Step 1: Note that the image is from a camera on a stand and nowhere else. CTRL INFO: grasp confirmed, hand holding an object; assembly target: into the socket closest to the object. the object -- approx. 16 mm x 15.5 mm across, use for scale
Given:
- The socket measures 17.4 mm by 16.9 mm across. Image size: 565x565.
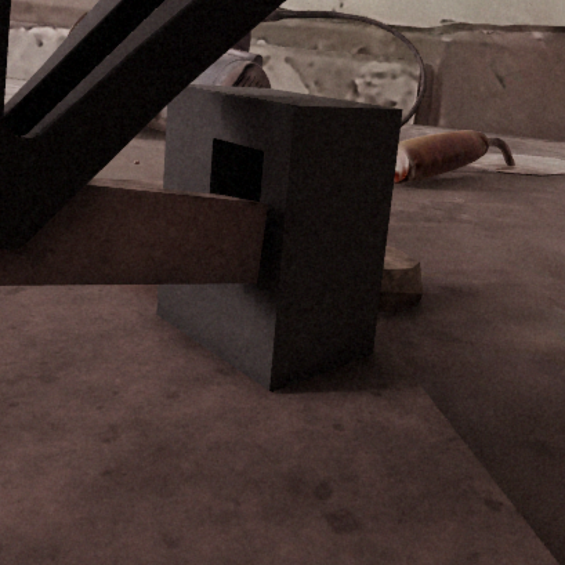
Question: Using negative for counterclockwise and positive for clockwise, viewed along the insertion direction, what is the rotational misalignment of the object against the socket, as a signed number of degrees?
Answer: -6°

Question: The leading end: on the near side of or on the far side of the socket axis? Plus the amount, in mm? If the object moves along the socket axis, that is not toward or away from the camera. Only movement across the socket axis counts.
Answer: Near side, 3 mm

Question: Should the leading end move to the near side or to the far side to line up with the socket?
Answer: Far side

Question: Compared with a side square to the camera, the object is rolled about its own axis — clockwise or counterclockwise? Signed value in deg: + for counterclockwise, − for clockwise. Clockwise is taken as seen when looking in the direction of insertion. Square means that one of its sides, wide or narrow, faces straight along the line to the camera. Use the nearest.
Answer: -7

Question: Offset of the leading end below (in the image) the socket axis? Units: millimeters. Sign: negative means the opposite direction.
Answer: +11

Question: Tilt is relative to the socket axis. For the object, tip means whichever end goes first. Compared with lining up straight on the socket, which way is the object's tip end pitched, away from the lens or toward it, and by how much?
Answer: Away from the lens, 2°

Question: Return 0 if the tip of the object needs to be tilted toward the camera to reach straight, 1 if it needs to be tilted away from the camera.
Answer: 0

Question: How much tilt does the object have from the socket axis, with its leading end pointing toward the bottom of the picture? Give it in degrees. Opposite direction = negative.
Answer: +9

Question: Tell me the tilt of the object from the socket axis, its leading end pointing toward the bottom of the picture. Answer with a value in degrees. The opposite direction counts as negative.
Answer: +9

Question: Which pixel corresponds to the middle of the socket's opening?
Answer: (234,184)

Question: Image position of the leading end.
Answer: (239,237)

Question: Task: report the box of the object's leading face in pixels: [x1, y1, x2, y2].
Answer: [211, 194, 270, 284]

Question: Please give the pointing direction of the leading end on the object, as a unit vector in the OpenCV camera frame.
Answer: [0.71, 0.10, 0.70]

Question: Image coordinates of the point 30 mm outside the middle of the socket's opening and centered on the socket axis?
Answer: (94,195)

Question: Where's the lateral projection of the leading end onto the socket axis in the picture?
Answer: (225,185)

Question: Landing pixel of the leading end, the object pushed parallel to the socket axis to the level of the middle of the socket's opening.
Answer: (248,236)

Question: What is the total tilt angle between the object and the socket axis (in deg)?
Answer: 9°
